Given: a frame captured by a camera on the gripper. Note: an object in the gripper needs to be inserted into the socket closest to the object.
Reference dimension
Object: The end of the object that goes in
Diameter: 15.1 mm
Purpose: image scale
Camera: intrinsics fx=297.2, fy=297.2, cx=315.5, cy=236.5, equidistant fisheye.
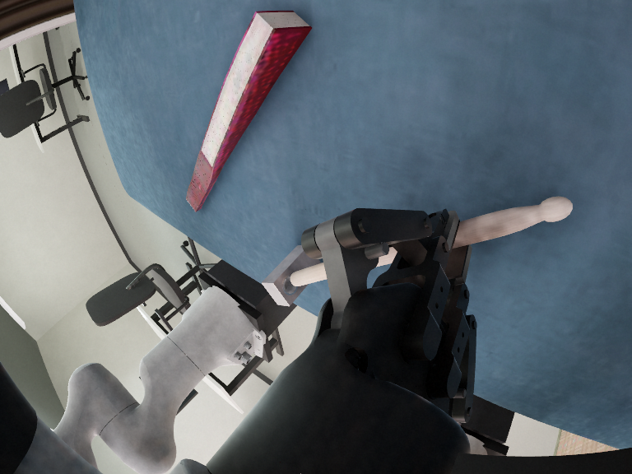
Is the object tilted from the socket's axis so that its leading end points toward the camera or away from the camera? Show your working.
If it were straight, the object would be seen about 39° from end-on
It's seen about 37° from end-on
Its rear end leans 39 - 37 = 2° toward the camera, so its leading end points away from the camera
So: away

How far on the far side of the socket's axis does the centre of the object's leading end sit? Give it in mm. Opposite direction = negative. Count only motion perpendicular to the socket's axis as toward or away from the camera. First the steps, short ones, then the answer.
Leading end at (295, 279), socket at (290, 285)
Gap along the axis ≈ 5.6 mm
Pushed straight in, it lands at (291, 279)
Its miss has a component of 1.6 px away from the camera
Scale that way ≈ 0.79 px/mm
Offset = 1.6 / 0.79 = 2.0 mm
So: 2.0
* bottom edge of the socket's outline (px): (289, 293)
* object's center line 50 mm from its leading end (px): (329, 271)
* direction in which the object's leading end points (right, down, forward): [-0.64, 0.25, 0.73]
